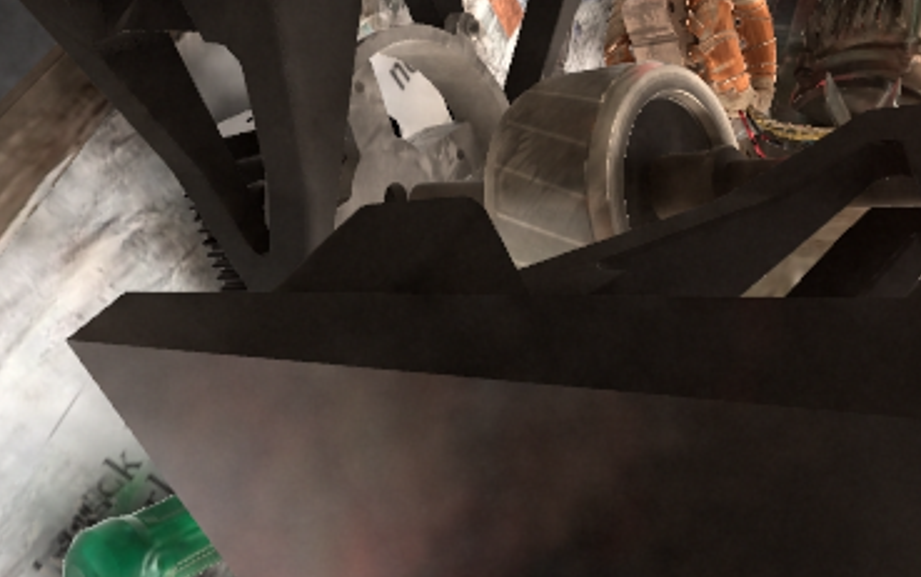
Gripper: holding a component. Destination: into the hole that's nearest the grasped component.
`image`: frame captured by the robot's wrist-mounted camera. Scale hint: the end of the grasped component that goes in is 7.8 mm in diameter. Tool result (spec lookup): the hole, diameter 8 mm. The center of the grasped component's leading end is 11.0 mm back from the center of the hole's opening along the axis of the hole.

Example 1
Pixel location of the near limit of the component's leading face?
[409, 201]
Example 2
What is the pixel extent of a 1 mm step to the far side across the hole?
2.8
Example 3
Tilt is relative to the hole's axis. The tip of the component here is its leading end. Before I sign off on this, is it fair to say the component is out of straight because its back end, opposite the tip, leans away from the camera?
No
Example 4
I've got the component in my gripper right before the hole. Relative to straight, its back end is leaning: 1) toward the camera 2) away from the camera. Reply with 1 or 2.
1
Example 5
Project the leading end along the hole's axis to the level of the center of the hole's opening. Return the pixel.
[385, 202]
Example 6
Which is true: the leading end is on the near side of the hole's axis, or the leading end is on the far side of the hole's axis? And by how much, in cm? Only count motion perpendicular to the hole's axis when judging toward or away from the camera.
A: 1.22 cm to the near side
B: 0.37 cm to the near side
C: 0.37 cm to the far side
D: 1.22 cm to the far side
B
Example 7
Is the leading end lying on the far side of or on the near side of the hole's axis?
near side
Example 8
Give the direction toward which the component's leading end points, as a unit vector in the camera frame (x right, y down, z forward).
[-0.71, 0.11, 0.69]
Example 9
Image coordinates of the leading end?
[422, 200]
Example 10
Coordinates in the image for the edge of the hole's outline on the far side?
[407, 199]
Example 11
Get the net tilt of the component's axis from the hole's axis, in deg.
8.9
